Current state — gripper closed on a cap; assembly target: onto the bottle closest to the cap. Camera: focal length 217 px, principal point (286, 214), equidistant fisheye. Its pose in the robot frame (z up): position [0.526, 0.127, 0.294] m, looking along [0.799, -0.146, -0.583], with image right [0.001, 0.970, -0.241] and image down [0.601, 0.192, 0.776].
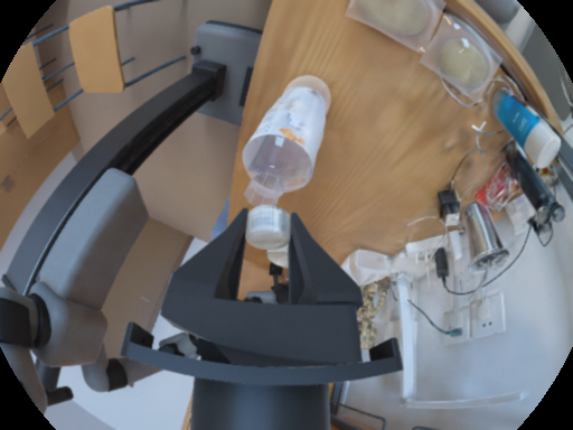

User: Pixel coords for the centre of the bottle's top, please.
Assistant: (260, 199)
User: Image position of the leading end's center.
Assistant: (268, 216)
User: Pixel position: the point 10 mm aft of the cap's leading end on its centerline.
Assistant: (268, 228)
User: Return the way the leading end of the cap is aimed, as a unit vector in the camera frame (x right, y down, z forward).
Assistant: [-0.01, -0.82, 0.57]
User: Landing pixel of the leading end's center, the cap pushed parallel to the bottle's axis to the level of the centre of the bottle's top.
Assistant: (272, 206)
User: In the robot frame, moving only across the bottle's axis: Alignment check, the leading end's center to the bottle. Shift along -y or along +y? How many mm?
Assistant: 8 mm -y
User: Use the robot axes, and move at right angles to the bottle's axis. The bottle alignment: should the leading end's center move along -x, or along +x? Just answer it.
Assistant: -x
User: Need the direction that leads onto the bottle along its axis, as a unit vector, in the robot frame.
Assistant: [0.00, 0.00, -1.00]
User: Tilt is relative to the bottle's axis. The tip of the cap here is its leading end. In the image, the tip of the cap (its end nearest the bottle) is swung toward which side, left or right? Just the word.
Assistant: left
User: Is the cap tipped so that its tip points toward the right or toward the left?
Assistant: Its tip points toward the left.
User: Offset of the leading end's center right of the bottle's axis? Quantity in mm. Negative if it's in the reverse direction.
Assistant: 10
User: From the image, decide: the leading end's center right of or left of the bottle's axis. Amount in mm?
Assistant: 10 mm right
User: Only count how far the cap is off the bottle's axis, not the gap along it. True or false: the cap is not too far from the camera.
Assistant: False
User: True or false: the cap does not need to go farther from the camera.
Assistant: True
